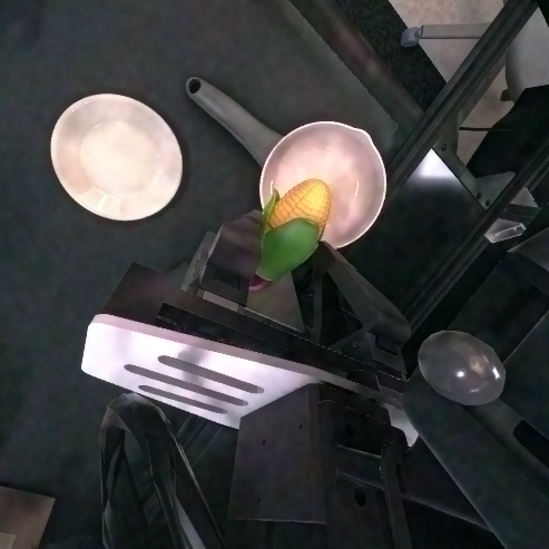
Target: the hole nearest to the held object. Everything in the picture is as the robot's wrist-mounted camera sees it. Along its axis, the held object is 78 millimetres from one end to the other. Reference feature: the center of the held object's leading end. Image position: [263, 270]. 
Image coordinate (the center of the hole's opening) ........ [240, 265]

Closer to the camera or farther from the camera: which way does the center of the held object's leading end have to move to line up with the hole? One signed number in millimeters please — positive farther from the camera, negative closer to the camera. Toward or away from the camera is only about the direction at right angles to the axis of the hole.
2.6
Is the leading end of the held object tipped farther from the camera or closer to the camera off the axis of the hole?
Farther
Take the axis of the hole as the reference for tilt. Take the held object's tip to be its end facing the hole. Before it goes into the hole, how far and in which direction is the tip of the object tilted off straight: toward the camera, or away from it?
2° away from the camera
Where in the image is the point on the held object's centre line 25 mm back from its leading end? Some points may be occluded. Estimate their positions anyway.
[280, 245]
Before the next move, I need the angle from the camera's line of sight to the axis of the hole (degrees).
61
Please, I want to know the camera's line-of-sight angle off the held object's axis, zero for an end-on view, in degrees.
61
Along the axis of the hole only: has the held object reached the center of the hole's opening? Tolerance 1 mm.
No
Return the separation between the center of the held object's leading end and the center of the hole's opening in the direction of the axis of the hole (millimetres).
9.0
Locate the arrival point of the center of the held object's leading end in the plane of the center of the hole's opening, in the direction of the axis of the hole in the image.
[257, 279]
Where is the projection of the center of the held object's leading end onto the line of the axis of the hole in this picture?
[245, 257]
